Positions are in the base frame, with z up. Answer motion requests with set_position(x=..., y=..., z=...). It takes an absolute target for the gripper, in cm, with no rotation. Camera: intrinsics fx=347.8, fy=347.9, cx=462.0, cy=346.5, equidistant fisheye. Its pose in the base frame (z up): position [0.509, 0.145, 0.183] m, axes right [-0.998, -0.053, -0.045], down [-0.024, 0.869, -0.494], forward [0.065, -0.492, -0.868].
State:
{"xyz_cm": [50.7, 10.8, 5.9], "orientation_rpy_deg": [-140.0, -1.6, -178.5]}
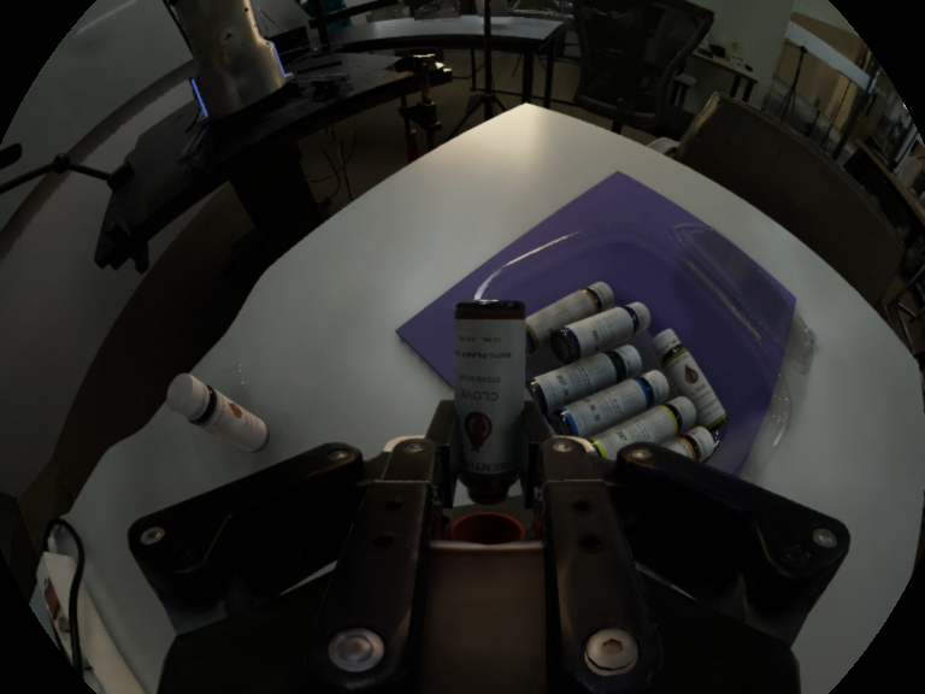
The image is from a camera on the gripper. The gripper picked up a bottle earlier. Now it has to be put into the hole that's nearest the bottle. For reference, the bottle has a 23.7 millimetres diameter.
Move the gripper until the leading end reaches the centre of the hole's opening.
set_position(x=50.6, y=12.2, z=5.8)
